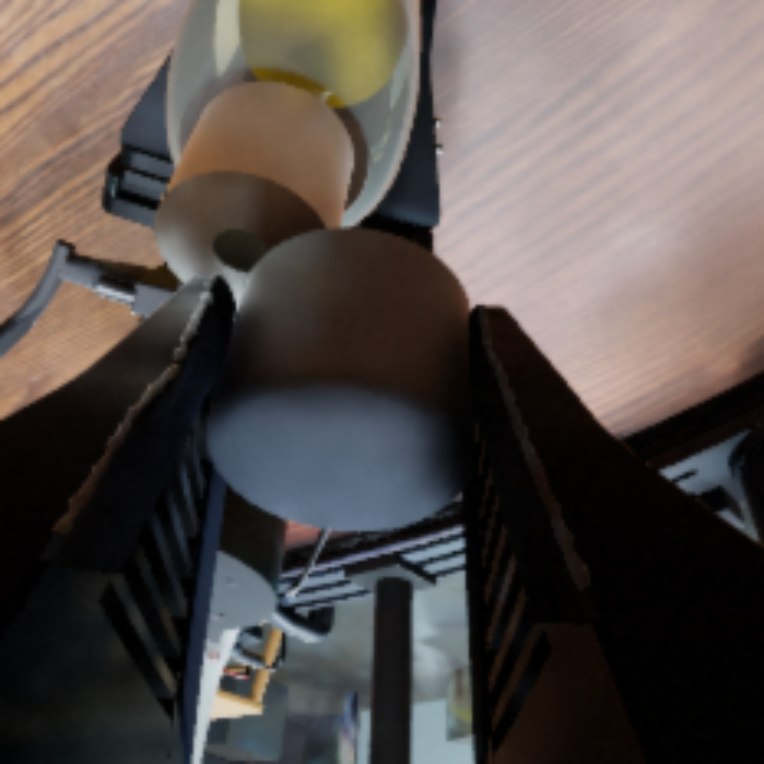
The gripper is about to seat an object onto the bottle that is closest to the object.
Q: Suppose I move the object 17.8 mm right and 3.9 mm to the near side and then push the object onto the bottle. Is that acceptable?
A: Not yet. That move goes the wrong way. Swing the object's tail end 4 degrees to the far side, pivoting on its leading end. Move the object 17.8 mm left and 3.9 mm to the near side. Then slide it straight on.

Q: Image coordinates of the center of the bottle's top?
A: [240, 250]

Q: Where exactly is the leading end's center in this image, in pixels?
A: [355, 319]

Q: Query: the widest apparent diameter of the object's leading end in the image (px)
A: 230 px

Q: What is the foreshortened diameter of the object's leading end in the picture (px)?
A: 166 px

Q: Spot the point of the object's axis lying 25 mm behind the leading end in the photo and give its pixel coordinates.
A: [339, 459]

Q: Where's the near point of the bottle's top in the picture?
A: [252, 177]

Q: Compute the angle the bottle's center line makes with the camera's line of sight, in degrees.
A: 43 degrees

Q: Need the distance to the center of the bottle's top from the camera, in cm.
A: 10.9 cm

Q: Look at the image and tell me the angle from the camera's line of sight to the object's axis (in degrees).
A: 42 degrees

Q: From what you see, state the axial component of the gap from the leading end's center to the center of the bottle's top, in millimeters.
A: 4.4 mm

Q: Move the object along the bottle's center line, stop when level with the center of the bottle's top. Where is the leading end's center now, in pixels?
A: [358, 297]
